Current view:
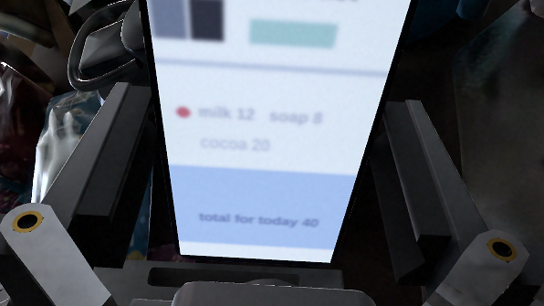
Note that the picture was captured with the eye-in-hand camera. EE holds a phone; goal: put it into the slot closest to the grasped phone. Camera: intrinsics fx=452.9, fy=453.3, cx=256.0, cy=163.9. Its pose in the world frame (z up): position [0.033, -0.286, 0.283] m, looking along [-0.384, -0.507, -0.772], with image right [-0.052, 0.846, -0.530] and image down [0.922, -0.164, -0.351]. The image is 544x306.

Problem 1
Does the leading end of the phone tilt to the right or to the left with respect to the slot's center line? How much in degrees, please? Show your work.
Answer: Leading end at (255, 257)
50 mm back along its center line: (261, 186)
If it were straight, that would be at (260, 183)
The difference has a component of 0.8 px to the right
At about 2.59 px/mm, that's 0.8 / 2.59 = 0.3 mm
Its back end leans asin(0.3 / 50) = 0° that way
Answer: 0 degrees

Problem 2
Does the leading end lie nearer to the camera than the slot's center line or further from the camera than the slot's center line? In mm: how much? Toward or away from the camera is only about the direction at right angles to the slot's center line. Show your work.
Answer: Leading end at (255, 257), slot at (224, 279)
Gap along the axis ≈ 17.8 mm
Pushed straight in, it lands at (253, 277)
Its miss has a component of 2.9 px further from the camera
Scale that way ≈ 1.8 px/mm
Offset = 2.9 / 1.8 = 1.6 mm
Answer: further, 1.6 mm

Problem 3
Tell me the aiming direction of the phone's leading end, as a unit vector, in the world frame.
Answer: [0.36, -0.52, -0.77]

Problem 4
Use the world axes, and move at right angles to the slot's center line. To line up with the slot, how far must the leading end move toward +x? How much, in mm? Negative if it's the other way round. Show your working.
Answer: Move to the right ≈ -14.2 mm, along [-0.04, 0.83, -0.56]
Move further from the camera ≈ -1.6 mm, along [-0.92, -0.25, -0.30]
x: -14.2 × -0.04 + -1.6 × -0.92 = 2.0 mm
Answer: 2.0

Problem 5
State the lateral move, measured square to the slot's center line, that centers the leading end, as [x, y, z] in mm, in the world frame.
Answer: [2.0, -11.3, 8.4]

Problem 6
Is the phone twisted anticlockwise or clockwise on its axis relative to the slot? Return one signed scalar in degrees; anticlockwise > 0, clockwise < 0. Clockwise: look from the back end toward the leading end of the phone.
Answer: 0

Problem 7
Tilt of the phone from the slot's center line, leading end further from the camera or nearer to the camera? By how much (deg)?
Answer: further, 2 degrees

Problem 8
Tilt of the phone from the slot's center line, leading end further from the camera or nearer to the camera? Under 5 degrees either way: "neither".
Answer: neither
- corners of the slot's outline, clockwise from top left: (150, 266), (300, 274), (301, 293), (146, 285)
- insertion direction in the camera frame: [-0.04, 0.71, 0.70]
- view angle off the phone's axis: 32 degrees
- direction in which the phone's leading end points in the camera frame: [-0.05, 0.69, 0.72]
